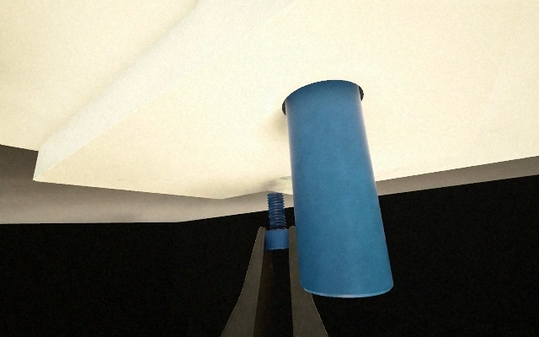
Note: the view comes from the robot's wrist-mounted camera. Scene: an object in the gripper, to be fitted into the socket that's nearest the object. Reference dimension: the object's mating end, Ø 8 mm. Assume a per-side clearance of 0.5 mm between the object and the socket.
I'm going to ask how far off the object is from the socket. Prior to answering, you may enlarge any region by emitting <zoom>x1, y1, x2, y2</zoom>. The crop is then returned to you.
<zoom>220, 140, 340, 260</zoom>
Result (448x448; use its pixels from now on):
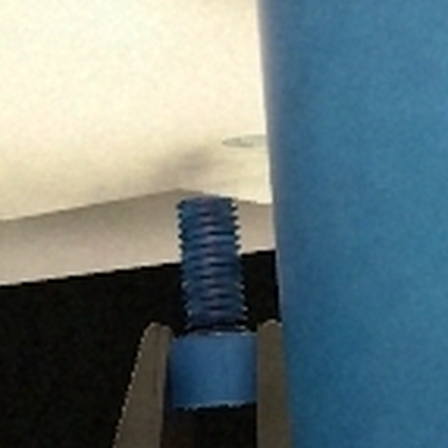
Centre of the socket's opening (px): (254,142)
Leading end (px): (206,203)
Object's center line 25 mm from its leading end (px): (222,403)
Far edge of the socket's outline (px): (254,149)
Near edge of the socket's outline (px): (255,135)
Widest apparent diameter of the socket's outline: 66 px
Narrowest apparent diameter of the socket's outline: 14 px
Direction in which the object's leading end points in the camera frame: [-0.07, -0.94, 0.32]
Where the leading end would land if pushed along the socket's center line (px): (202,138)
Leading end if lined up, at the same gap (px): (259,205)
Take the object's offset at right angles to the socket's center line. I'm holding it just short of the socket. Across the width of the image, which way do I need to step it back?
To the right.
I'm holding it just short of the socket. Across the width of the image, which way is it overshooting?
To the left.
